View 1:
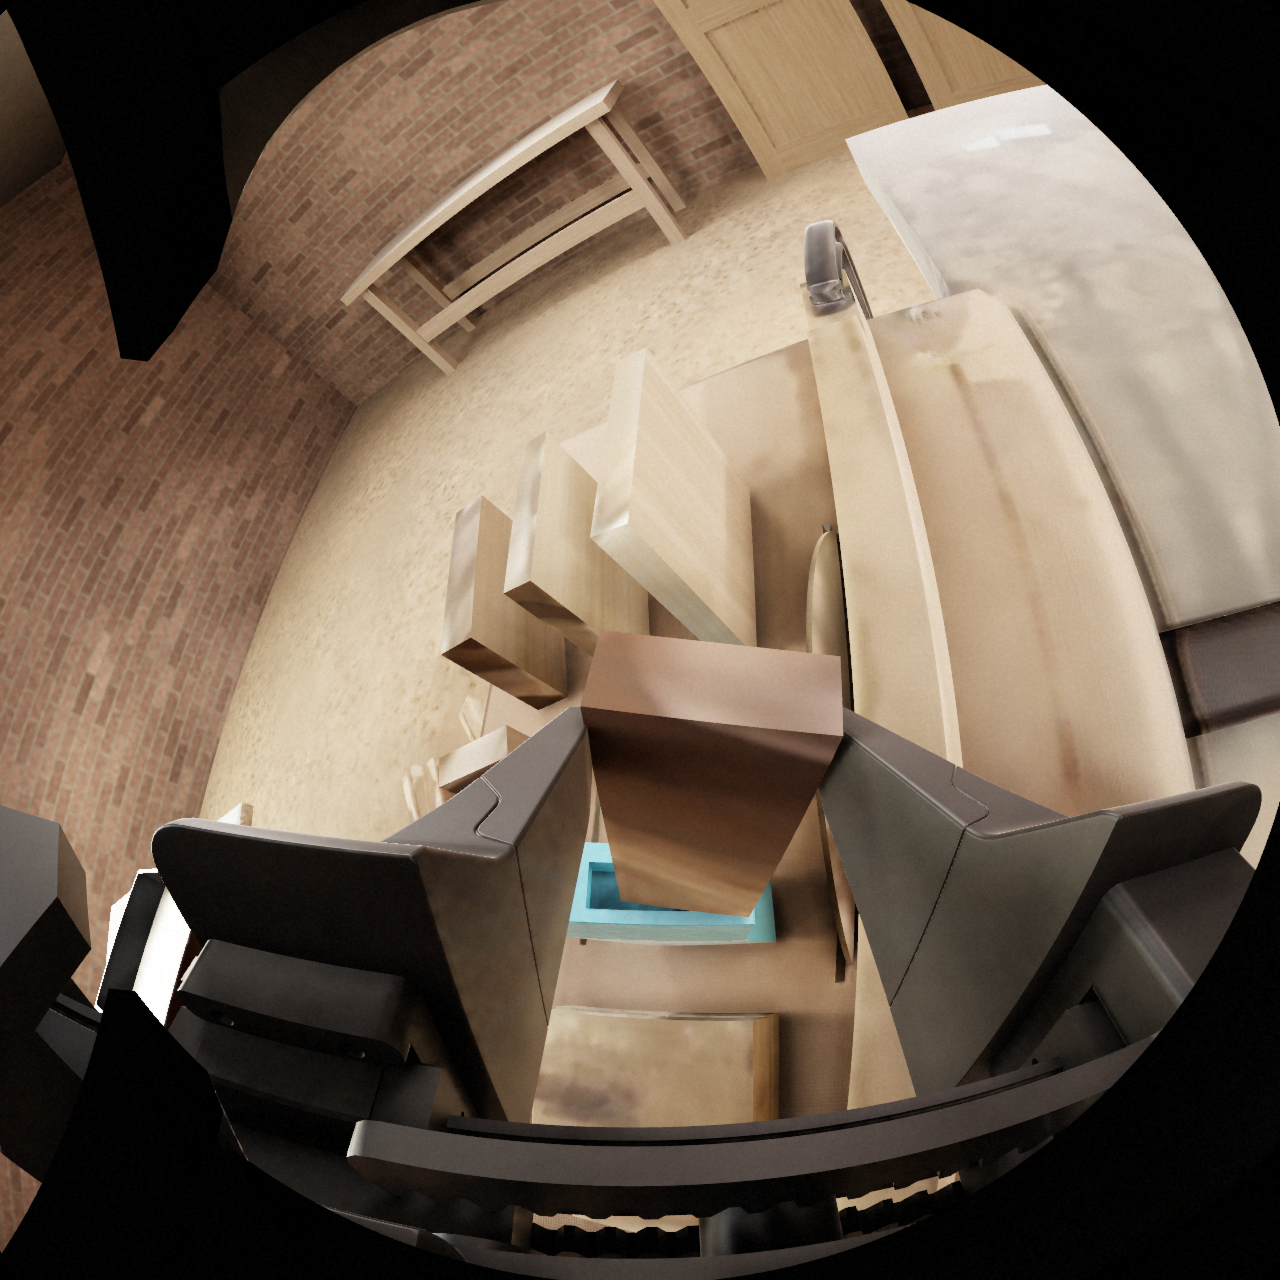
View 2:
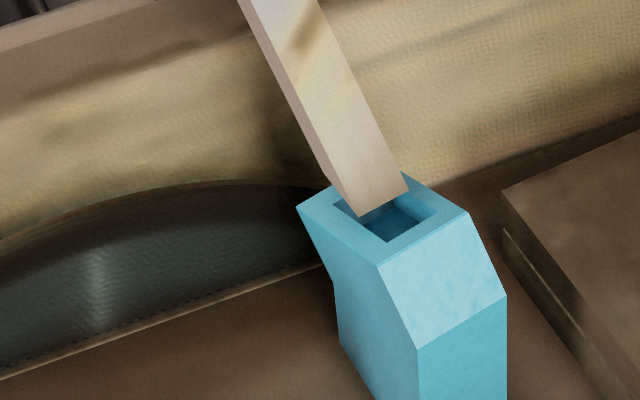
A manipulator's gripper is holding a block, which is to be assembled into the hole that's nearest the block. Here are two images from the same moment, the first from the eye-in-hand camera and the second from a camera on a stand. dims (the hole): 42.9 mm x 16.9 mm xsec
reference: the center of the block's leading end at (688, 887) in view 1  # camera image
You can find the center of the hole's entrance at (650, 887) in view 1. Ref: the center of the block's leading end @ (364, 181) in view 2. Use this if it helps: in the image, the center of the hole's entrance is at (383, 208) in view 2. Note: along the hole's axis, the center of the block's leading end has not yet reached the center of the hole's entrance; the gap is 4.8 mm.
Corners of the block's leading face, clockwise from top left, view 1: (629, 856), (753, 871), (749, 917), (621, 901)
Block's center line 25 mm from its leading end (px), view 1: (691, 863)
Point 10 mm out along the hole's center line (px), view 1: (650, 878)
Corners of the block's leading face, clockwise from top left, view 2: (323, 172), (370, 147), (409, 190), (358, 217)
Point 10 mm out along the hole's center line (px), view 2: (369, 178)
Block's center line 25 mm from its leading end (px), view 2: (328, 107)
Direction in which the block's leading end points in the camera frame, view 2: [0.42, 0.83, 0.38]
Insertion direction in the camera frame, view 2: [0.41, 0.83, 0.38]
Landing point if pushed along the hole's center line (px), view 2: (371, 195)
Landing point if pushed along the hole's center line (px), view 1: (687, 891)
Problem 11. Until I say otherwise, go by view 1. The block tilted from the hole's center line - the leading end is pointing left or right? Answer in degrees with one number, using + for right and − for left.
0
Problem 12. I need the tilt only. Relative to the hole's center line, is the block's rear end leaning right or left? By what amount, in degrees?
0 deg
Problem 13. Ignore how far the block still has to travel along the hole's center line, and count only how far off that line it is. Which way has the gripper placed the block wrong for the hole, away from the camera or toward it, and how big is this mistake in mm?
Toward the camera, 0.8 mm.
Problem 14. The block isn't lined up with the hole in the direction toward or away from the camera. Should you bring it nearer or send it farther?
Farther
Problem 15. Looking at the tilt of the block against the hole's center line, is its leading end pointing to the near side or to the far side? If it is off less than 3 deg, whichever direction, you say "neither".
neither
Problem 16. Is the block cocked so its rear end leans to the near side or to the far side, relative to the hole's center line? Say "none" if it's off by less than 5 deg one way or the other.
none
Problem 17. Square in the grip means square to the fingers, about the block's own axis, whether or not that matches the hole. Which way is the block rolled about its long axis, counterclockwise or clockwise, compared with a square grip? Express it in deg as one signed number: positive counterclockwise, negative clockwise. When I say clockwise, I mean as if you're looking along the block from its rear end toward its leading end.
-10
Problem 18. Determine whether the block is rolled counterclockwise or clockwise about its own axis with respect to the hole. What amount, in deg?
7 deg clockwise
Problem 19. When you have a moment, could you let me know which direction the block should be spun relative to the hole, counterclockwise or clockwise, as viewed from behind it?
Counterclockwise
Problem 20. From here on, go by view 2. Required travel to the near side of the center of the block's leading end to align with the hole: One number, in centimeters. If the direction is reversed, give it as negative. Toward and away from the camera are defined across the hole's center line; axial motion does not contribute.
1.24
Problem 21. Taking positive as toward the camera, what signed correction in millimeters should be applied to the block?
+12.4 mm
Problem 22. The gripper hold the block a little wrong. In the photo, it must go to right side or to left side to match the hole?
Right side
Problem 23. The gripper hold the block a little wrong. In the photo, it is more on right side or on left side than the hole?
Left side
